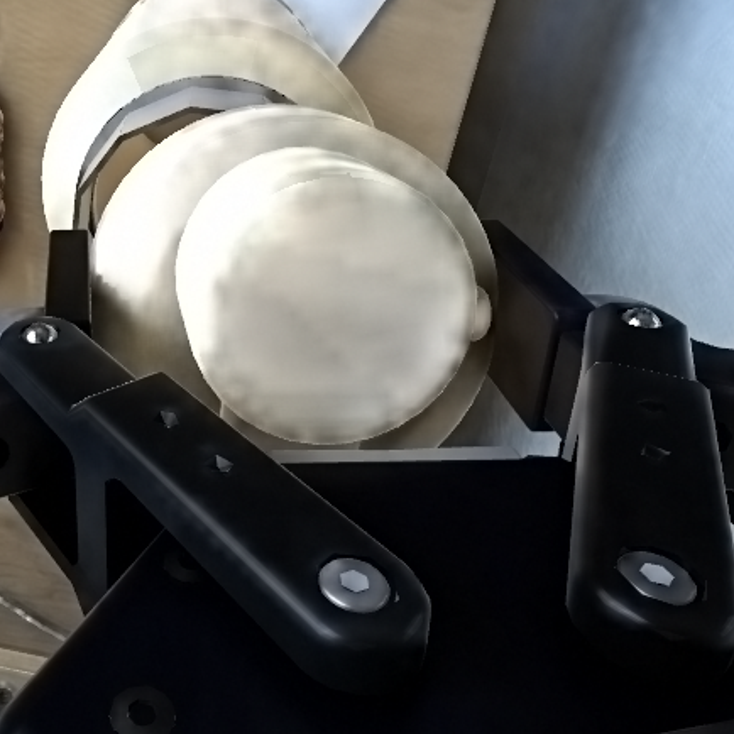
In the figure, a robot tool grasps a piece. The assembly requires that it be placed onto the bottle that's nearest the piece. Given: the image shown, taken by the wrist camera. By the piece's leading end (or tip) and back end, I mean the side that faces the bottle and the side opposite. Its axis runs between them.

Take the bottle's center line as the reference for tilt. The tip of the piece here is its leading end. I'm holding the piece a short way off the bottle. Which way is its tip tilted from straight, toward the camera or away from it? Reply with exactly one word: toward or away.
away
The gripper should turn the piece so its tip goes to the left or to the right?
So the tip goes to the right.
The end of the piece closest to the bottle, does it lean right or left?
It leans left.
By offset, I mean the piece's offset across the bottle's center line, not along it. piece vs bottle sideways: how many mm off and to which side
11.4 mm, right
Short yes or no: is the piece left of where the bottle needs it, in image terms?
No
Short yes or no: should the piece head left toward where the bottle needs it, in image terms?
Yes
